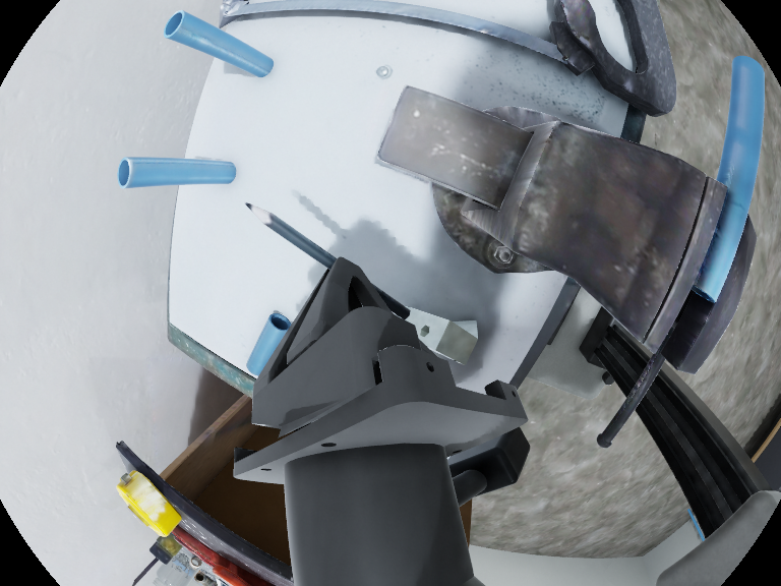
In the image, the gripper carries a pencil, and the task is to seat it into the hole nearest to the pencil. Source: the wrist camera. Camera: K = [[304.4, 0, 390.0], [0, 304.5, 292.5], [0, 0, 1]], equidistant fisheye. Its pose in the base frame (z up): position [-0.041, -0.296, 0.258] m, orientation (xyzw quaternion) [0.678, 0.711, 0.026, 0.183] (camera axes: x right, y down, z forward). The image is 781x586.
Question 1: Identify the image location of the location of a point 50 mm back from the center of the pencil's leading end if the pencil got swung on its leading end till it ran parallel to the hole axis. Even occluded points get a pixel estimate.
[339, 275]
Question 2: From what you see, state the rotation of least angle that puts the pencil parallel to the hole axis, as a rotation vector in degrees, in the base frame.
[-5, 5, 0]
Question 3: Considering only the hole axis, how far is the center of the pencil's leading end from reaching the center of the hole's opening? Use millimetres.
20.9 mm
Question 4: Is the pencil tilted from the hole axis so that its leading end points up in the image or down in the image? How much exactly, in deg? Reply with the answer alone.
down, 3 degrees
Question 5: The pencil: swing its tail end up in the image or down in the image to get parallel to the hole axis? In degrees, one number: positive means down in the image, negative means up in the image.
+3
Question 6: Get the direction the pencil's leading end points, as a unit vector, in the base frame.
[0.62, 0.66, -0.44]
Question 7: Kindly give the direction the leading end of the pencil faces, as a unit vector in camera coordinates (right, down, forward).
[0.73, 0.52, 0.45]
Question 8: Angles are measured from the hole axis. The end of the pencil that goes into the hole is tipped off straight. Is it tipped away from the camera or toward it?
toward
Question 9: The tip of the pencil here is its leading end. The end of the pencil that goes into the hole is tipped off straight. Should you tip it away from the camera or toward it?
away
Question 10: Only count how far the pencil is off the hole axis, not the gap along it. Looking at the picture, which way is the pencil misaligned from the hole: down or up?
Up
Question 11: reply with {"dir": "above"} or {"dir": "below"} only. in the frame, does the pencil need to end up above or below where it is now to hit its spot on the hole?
{"dir": "below"}
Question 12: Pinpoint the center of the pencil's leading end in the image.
[406, 314]
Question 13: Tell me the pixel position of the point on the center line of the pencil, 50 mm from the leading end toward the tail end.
[339, 268]
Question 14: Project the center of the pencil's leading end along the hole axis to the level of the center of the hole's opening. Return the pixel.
[428, 327]
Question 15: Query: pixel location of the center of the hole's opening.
[424, 330]
